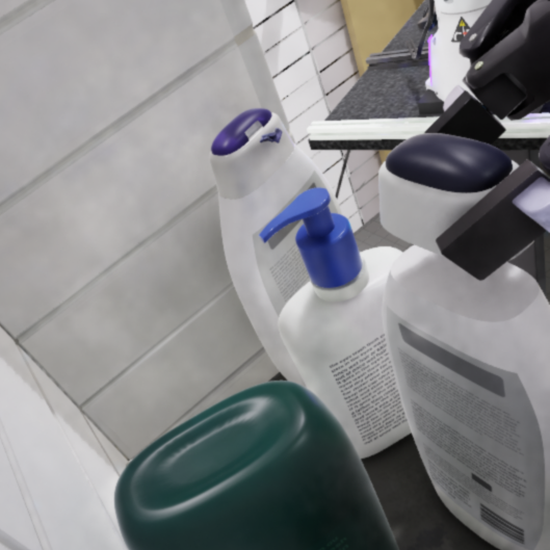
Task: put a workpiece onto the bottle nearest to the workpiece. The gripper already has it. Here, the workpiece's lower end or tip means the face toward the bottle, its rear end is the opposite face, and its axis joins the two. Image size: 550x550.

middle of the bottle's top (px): (458, 277)
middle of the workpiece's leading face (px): (452, 224)
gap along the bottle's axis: 26.4 mm
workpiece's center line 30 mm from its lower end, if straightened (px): (440, 157)
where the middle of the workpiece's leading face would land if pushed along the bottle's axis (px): (461, 274)
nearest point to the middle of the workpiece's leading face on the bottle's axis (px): (449, 227)

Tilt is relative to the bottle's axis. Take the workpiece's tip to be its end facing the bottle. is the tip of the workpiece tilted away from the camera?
no

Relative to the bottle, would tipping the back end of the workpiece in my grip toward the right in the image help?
No

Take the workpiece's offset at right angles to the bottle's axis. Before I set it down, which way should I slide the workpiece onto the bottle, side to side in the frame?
Left

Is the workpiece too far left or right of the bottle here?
right

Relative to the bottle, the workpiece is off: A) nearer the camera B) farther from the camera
B

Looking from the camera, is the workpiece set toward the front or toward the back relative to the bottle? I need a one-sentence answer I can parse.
It is set toward the back.
